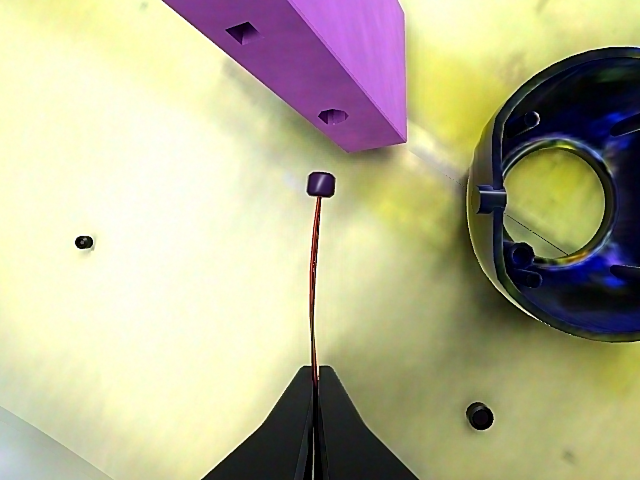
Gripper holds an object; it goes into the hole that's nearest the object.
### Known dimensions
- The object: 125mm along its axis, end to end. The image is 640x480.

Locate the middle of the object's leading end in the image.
(321, 173)
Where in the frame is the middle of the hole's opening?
(334, 116)
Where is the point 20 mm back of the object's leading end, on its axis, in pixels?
(315, 262)
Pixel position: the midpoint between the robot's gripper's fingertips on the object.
(316, 385)
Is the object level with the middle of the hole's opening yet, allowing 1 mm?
No
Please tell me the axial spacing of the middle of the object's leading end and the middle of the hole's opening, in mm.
14
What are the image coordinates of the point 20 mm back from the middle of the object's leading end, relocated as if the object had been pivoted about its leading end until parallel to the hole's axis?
(320, 262)
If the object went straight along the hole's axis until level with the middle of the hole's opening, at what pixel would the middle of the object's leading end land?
(322, 115)
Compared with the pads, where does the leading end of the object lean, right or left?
Right
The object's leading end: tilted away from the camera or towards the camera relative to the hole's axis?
Towards
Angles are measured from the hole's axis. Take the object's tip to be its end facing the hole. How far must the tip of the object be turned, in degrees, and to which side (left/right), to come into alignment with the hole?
3.4 degrees, left
